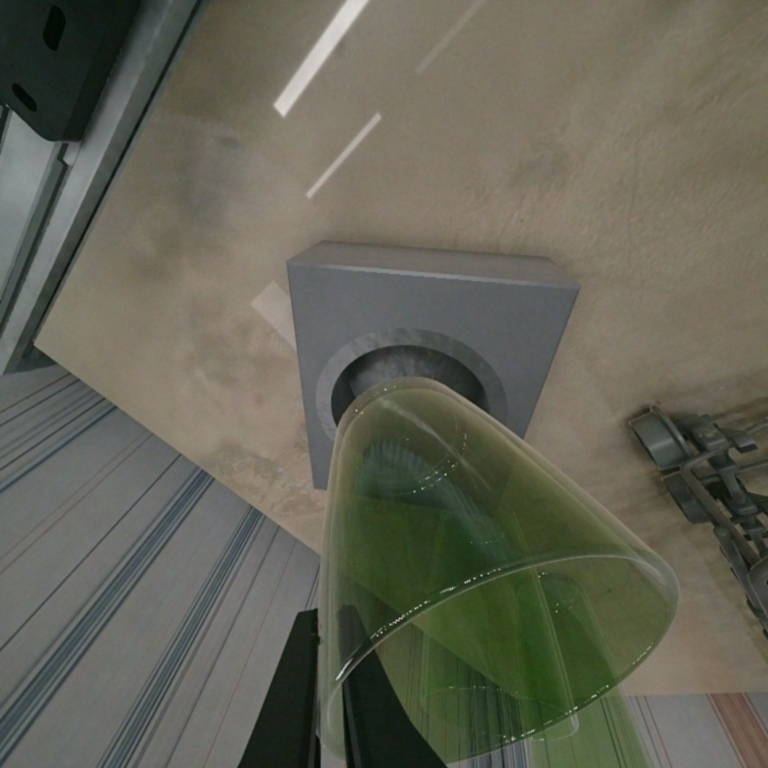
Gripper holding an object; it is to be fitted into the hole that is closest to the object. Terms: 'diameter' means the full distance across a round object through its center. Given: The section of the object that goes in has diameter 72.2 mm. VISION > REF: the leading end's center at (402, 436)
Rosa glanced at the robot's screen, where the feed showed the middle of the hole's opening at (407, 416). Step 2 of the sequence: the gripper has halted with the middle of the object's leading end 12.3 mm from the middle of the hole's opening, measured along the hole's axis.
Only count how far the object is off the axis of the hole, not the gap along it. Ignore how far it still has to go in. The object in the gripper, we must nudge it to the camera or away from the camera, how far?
To the camera, 2.1 mm.
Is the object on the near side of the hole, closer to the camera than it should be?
No
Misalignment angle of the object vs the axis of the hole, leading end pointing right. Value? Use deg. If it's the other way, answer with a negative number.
-20
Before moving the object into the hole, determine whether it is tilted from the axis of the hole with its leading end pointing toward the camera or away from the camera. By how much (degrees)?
away, 9 deg
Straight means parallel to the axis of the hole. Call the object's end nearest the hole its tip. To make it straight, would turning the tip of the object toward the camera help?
Yes
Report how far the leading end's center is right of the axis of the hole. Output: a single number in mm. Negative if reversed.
-1.0
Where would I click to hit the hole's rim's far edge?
(398, 469)
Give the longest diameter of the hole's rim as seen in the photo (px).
160 px
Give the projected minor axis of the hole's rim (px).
125 px
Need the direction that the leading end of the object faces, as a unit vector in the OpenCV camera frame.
[-0.21, -0.43, 0.88]
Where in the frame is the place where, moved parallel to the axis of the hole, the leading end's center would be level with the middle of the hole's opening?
(404, 419)
